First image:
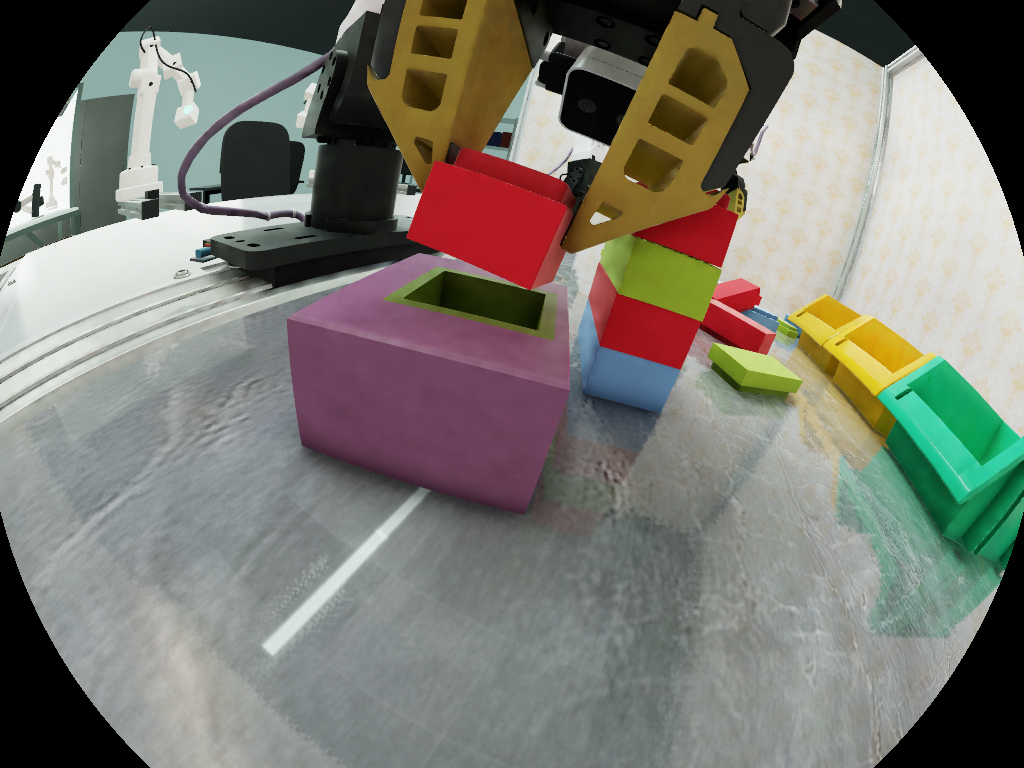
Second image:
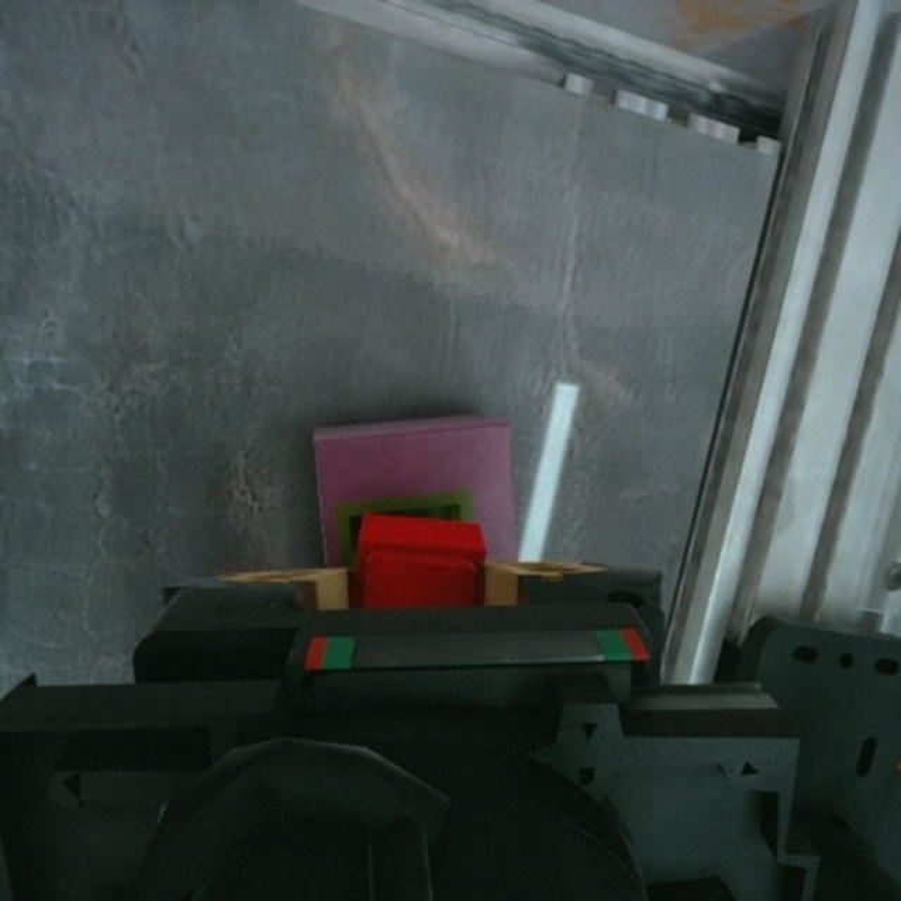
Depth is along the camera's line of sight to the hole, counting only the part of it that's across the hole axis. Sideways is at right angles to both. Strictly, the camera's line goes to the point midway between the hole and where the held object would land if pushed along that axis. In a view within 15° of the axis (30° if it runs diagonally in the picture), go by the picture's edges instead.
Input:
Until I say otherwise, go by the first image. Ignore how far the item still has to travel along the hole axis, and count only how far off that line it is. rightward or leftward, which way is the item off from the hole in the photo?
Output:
leftward

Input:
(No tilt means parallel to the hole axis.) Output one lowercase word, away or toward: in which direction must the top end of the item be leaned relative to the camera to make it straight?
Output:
toward

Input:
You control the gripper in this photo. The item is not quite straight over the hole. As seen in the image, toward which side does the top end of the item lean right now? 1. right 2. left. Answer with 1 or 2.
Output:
1

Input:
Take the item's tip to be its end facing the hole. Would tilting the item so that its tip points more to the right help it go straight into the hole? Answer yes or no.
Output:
yes
